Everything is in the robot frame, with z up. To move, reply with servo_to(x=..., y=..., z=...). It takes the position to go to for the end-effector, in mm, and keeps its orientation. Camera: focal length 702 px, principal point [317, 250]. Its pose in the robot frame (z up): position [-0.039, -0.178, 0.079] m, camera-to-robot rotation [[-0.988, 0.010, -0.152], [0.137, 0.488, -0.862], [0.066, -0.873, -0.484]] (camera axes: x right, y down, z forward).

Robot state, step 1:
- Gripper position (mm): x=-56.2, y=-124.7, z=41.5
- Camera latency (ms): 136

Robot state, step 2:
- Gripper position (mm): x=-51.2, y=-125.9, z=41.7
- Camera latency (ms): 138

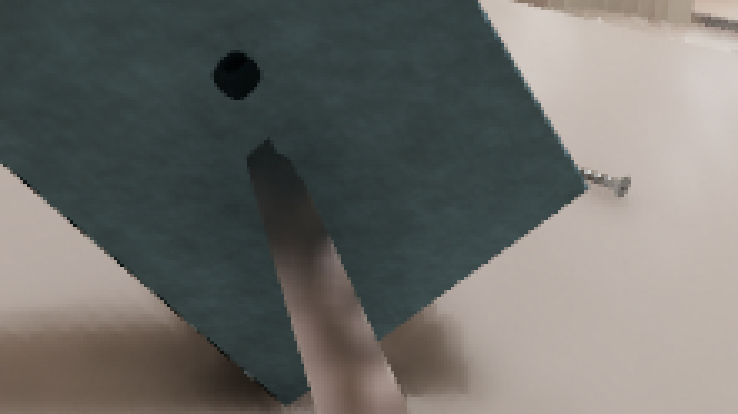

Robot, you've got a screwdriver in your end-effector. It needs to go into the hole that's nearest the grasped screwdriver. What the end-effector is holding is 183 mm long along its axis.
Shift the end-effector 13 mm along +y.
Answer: servo_to(x=-51.2, y=-112.9, z=41.7)

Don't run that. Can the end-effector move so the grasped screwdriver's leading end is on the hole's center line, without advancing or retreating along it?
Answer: servo_to(x=-49.2, y=-125.8, z=46.2)
